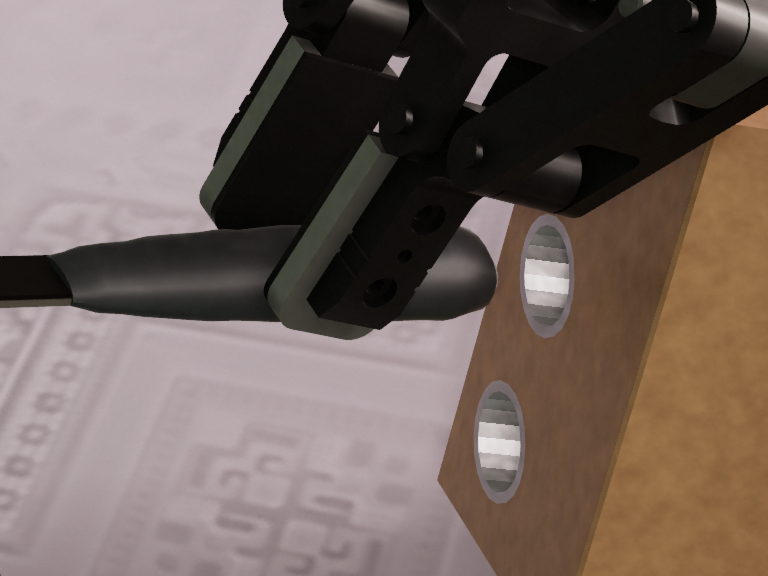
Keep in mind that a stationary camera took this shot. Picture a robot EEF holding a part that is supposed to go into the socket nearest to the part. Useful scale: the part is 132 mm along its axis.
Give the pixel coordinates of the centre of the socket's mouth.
(546, 275)
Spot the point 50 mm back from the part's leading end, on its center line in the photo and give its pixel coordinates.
(243, 272)
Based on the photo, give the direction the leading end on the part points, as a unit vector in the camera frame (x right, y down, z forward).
[0.86, -0.02, 0.51]
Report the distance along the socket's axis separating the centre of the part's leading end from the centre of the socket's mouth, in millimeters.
14.5 mm
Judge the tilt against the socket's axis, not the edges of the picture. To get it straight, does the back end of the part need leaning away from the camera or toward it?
Away from the camera
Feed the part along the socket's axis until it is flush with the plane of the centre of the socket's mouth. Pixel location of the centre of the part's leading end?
(554, 277)
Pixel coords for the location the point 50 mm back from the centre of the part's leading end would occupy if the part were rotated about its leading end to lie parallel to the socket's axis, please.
(225, 236)
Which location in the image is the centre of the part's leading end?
(482, 268)
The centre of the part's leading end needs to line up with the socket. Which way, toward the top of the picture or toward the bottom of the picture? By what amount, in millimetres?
Up, 0.2 mm
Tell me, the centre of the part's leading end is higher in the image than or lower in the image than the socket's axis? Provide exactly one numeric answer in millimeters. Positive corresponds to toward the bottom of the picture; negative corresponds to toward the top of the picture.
0.2
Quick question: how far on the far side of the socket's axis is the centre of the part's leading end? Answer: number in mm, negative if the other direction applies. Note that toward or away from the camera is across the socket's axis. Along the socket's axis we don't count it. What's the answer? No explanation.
-3.9
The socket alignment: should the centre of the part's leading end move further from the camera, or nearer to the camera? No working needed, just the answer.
Further
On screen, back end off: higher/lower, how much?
Lower, 7°
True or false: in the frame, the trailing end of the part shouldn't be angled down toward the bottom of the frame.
True
